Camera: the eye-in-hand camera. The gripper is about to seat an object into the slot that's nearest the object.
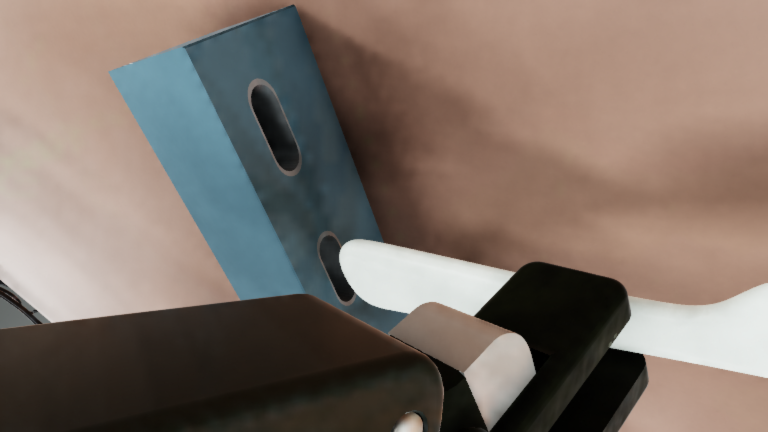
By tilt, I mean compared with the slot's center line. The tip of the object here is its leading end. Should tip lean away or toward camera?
toward
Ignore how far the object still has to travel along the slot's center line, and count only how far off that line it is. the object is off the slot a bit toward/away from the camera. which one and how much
toward, 4.8 mm
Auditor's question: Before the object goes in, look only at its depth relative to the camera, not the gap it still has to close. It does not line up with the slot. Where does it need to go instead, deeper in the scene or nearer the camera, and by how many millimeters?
Deeper in the scene, 4.8 mm
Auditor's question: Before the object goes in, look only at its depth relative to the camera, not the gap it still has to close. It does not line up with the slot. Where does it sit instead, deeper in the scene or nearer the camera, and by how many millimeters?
Nearer the camera, 4.8 mm
